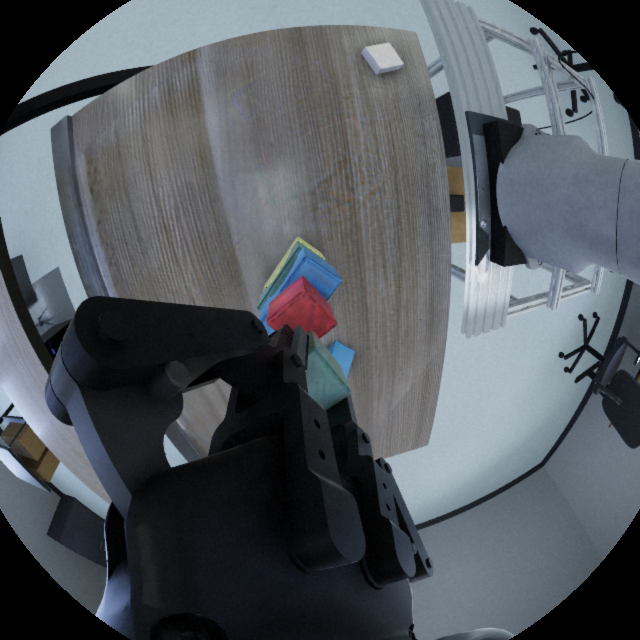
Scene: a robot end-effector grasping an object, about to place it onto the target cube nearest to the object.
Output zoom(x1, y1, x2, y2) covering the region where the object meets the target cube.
zoom(240, 260, 410, 430)
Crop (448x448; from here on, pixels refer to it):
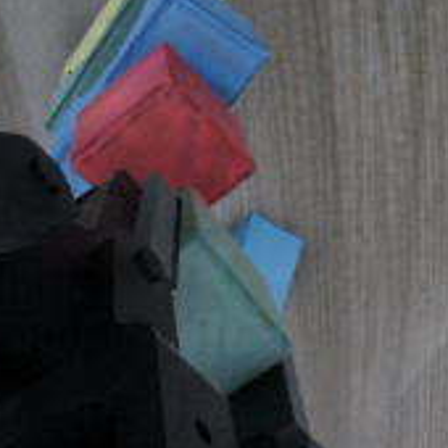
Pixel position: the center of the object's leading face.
[171, 275]
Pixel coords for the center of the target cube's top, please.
[163, 169]
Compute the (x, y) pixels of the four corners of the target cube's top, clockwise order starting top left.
[67, 167], [172, 78], [258, 172], [157, 250]
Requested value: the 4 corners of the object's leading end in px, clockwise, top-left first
[70, 264], [189, 179], [269, 284], [155, 360]
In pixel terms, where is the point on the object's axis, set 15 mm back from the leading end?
[175, 308]
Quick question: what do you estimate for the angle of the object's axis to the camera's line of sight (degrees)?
25 deg
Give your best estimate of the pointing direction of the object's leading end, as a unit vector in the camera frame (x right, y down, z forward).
[-0.10, -0.26, 0.96]
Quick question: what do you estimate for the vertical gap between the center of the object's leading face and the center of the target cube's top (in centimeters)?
1.27 cm
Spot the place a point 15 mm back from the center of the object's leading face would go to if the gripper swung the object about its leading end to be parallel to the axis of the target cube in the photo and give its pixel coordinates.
[176, 320]
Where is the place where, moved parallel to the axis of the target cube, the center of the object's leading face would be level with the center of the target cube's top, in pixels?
[167, 242]
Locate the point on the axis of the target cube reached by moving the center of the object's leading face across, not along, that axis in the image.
[167, 199]
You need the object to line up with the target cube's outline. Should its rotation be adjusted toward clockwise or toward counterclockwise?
It should be adjusted toward counterclockwise.
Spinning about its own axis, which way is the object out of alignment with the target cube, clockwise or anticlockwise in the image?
It's out clockwise.
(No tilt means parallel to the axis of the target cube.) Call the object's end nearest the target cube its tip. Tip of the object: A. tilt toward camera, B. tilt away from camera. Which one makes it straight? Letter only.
A
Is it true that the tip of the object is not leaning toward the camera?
Yes
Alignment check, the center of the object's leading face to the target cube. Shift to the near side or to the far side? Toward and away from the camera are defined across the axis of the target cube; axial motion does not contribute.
near side
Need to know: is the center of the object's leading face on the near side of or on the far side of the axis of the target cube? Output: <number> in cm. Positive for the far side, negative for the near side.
1.83
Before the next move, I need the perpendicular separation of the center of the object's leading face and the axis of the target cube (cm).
1.83 cm
